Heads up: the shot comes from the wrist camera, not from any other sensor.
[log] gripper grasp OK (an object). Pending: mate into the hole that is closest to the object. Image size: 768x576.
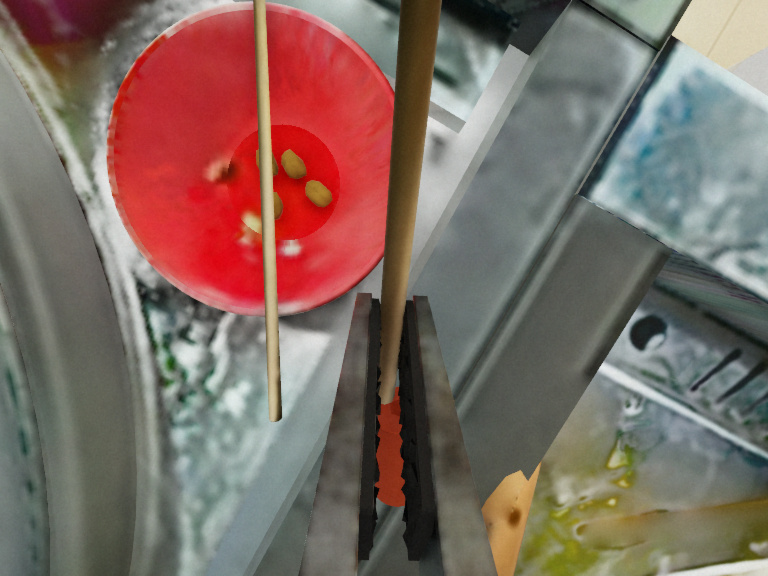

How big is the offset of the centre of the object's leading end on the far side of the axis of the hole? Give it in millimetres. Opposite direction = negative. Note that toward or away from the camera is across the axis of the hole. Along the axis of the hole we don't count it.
-7
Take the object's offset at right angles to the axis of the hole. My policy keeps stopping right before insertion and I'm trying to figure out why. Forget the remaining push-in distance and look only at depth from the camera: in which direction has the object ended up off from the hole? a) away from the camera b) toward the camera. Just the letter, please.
b
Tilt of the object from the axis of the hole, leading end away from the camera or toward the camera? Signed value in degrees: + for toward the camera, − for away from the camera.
-11
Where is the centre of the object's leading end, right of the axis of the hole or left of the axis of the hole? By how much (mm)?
left, 5 mm
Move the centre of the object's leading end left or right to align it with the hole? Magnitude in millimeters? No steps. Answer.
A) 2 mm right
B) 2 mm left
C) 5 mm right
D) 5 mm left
C
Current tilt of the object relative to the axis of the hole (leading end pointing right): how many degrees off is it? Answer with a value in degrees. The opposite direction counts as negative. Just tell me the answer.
-3
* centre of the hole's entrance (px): (398, 407)
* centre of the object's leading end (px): (384, 397)
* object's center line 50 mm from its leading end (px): (395, 278)
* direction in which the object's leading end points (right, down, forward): [-0.05, 0.79, 0.61]
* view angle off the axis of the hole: 43°
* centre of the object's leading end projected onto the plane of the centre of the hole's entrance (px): (384, 421)
